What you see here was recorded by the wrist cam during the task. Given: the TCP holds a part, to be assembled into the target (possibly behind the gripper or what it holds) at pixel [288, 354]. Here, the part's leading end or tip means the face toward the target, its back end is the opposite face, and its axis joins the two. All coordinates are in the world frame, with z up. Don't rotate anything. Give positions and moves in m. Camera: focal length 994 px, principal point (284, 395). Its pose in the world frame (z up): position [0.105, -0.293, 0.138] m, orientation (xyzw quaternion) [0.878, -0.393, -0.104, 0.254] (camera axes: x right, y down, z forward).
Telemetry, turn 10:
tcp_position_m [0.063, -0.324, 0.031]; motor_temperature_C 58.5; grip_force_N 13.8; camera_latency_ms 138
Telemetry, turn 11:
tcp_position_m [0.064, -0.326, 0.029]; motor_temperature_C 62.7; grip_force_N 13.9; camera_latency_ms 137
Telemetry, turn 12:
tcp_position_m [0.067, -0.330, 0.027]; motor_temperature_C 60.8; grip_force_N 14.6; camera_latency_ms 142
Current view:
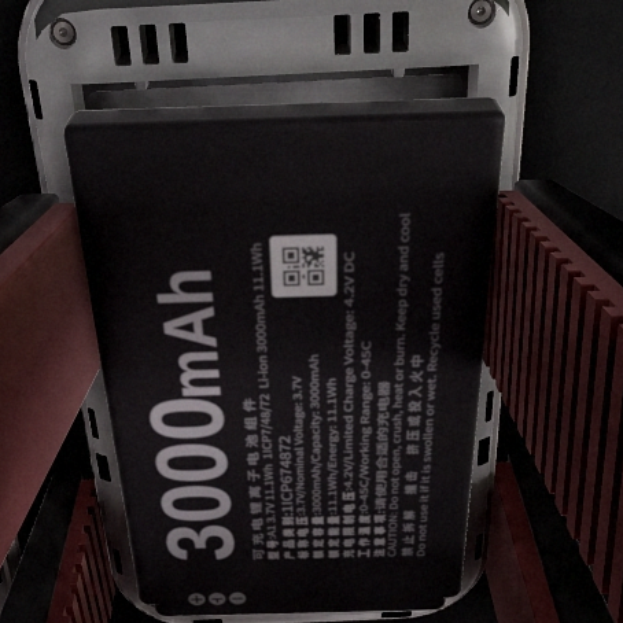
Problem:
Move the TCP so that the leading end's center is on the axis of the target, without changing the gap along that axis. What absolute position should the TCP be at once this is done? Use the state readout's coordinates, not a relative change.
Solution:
[0.067, -0.330, 0.027]
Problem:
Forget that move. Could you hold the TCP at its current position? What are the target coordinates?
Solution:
[0.067, -0.330, 0.027]
